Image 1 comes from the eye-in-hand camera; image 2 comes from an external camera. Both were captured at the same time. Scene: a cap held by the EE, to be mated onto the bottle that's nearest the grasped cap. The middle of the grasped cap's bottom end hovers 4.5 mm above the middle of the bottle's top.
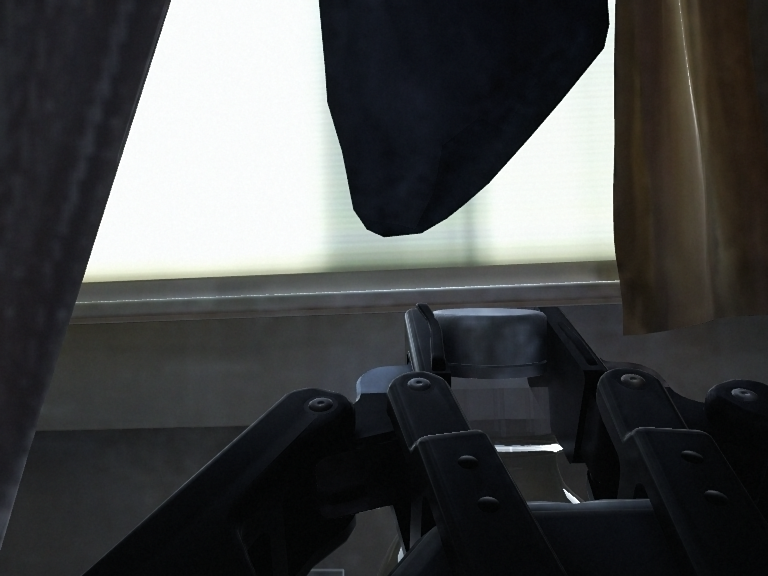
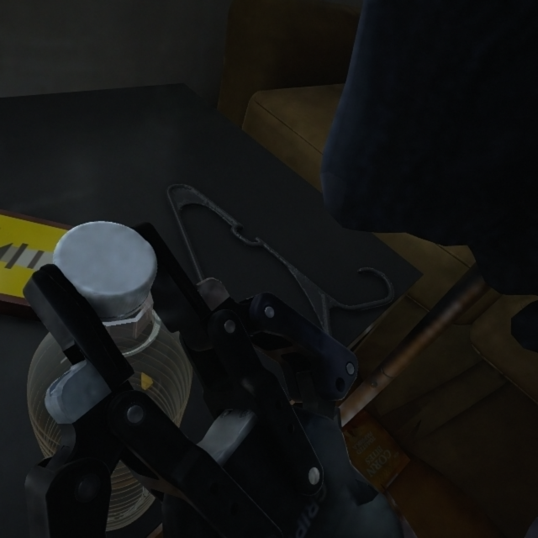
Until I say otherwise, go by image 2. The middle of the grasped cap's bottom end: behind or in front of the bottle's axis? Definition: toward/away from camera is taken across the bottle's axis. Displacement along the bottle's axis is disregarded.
behind
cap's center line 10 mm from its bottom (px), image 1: (486, 328)
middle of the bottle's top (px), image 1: (497, 388)
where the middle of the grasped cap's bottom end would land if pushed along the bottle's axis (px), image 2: (103, 290)
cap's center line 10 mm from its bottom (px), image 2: (107, 264)
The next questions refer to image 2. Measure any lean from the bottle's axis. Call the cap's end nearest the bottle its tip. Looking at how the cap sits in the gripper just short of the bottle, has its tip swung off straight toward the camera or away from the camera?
Its tip has swung 8° away from the camera.
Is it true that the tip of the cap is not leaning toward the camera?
Yes
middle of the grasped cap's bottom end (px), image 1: (486, 369)
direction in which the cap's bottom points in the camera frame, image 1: [0.01, 1.00, 0.03]
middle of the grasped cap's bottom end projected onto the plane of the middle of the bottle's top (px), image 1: (487, 388)
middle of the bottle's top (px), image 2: (116, 296)
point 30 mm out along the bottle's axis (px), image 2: (118, 228)
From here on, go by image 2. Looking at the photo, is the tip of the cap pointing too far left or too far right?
It's pointing too far left.
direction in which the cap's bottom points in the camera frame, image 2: [-0.43, 0.55, 0.72]
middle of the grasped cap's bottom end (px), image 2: (103, 282)
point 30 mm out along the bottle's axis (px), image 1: (492, 262)
